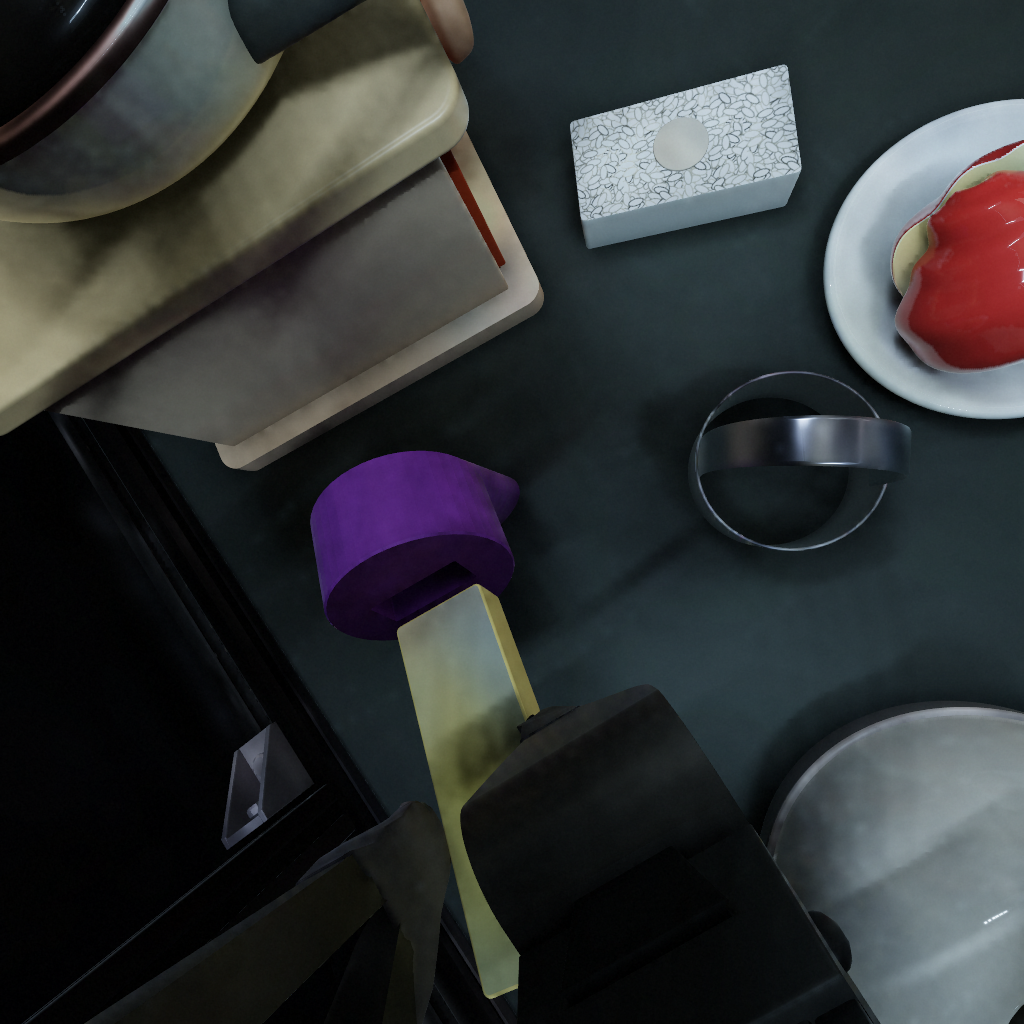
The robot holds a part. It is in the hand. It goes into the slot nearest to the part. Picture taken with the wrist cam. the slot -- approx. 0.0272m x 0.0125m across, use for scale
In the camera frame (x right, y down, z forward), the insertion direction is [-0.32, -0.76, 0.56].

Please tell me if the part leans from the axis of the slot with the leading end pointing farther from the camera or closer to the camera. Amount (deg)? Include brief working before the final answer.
If it were straight, the part would be seen about 63° from end-on
It's seen about 63° from end-on
Its tail end leans 63 - 63 = 0°
So: 0°
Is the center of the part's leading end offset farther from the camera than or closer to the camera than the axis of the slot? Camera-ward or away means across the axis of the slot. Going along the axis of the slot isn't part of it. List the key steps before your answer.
Leading end at (446, 611), slot at (424, 592)
Gap along the axis ≈ 9.1 mm
Pushed straight in, it lands at (438, 581)
Its miss has a component of 6.4 px closer to the camera
Scale that way ≈ 1.85 px/mm
Offset = 6.4 / 1.85 = 3.5 mm
So: closer
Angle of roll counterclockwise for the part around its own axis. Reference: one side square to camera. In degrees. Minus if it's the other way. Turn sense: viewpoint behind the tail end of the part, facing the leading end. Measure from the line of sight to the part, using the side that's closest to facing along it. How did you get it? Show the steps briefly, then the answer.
Across its leading end, its midline runs from (406, 633) to (488, 587)
Square to the camera, that would run from (398, 626) to (493, 595)
So it's rolled about 24° counterclockwise
So: 24
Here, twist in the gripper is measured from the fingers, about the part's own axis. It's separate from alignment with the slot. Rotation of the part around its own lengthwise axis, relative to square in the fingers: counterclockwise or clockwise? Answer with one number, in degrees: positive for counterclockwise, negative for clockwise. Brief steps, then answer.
Across its leading end, its midline runs from (406, 633) to (488, 587)
Square in the fingers, that would run from (404, 632) to (490, 589)
So it's rolled about 5° counterclockwise
So: 5
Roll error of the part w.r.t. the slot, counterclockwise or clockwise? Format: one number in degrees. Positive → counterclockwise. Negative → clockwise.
0
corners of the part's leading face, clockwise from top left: (394, 628), (478, 580), (497, 594), (418, 638)
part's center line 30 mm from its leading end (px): (481, 723)
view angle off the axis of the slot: 61°
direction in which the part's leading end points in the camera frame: [-0.33, -0.76, 0.56]
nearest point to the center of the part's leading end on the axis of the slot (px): (432, 622)
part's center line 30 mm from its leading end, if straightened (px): (480, 724)
